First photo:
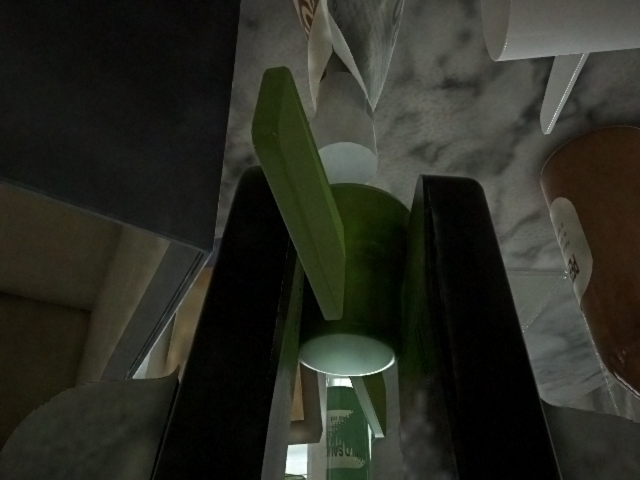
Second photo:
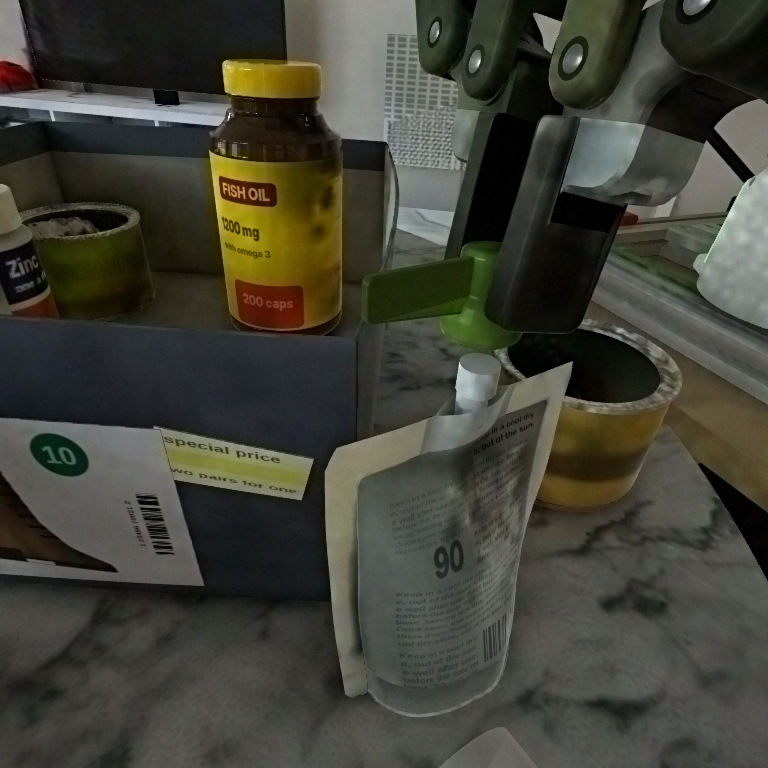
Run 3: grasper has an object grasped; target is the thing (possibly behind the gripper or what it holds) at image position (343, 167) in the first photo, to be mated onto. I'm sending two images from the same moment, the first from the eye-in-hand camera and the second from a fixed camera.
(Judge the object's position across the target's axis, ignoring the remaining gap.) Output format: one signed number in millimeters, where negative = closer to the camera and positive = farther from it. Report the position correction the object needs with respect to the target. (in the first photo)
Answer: -2.1
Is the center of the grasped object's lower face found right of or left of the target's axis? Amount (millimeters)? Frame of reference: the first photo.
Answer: Right, 0.4 mm
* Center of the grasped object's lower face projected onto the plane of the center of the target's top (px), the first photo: (346,177)
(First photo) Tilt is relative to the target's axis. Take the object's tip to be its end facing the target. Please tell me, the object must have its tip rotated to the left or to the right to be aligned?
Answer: To the left.
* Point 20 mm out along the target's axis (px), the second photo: (494,283)
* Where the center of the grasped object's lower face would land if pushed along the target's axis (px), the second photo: (474,366)
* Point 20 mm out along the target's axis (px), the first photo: (348,290)
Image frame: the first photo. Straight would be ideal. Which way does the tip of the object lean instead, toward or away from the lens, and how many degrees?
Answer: Away from the lens, 2.4°
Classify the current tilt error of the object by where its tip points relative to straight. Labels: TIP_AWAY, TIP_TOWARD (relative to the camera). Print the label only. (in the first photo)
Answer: TIP_AWAY
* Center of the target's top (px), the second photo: (480,363)
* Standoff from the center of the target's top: 7.4 mm
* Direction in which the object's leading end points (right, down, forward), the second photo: [-0.05, 0.87, 0.49]
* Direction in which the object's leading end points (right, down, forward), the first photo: [0.06, -0.79, 0.61]
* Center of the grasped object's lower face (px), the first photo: (348,218)
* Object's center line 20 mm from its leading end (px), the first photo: (343,352)
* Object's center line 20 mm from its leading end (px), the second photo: (493,249)
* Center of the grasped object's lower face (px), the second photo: (479,338)
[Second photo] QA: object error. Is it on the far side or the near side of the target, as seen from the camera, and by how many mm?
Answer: Near side, 1.8 mm
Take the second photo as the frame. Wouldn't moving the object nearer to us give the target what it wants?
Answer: No
